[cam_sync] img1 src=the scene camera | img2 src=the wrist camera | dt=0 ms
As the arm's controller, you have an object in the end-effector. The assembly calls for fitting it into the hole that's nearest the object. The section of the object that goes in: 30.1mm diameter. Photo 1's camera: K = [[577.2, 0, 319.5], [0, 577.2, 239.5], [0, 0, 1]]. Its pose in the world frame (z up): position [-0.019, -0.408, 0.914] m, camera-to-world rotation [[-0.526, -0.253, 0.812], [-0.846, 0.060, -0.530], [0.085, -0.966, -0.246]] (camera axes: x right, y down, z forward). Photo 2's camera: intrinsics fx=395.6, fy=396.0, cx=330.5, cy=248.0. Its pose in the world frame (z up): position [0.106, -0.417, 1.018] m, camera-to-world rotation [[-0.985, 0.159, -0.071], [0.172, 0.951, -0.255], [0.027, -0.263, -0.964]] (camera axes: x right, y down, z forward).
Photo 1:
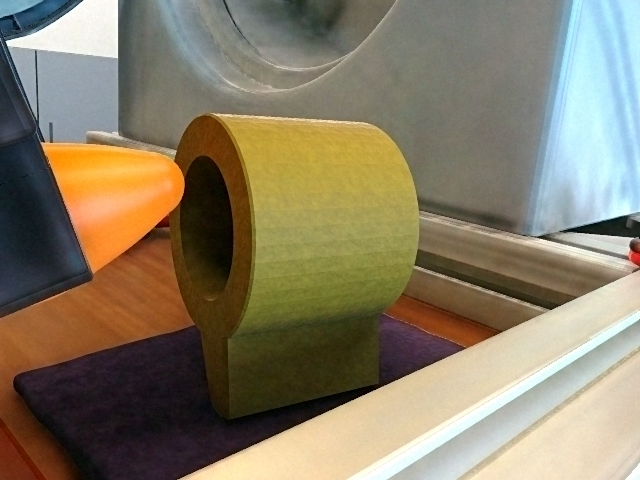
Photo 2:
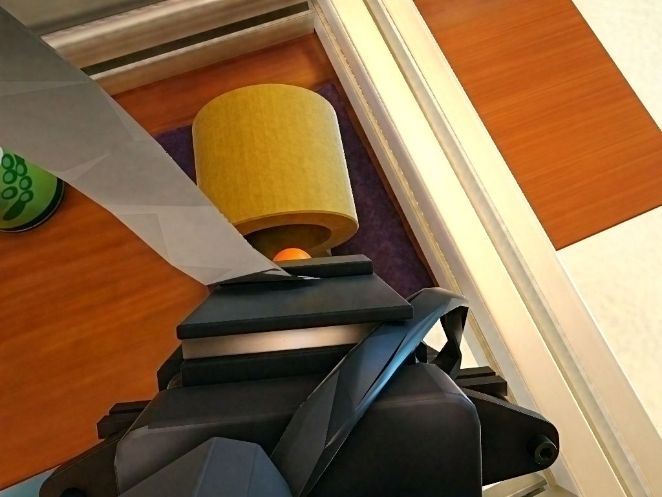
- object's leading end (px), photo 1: x=182, y=175
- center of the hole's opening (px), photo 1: x=203, y=228
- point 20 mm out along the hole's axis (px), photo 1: x=120, y=232
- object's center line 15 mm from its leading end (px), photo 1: x=118, y=195
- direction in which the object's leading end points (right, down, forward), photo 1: [0.85, -0.34, 0.41]
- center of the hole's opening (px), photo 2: x=283, y=241
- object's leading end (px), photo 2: x=289, y=248
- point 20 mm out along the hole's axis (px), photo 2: x=291, y=295
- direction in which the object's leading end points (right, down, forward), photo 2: [-0.13, -0.99, -0.05]
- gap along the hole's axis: 0.7 cm
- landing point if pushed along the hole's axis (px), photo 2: x=286, y=228
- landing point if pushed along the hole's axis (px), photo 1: x=209, y=175

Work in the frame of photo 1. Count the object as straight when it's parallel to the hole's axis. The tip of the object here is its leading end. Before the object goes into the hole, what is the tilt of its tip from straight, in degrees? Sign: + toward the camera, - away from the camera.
+5.5°

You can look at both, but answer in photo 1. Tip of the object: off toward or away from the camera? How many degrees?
Toward, 5.5°

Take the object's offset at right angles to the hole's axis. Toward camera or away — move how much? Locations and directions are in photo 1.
5 mm away from the camera.

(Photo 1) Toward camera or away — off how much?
5 mm toward the camera.

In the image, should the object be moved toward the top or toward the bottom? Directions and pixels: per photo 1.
Bottom

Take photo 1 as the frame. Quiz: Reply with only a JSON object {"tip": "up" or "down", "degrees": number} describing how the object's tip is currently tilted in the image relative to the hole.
{"tip": "up", "degrees": 16.8}

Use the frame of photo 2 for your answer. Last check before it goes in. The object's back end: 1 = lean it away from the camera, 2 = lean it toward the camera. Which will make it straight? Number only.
2

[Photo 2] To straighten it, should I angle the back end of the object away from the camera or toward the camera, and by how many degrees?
Toward the camera, 17.6 degrees
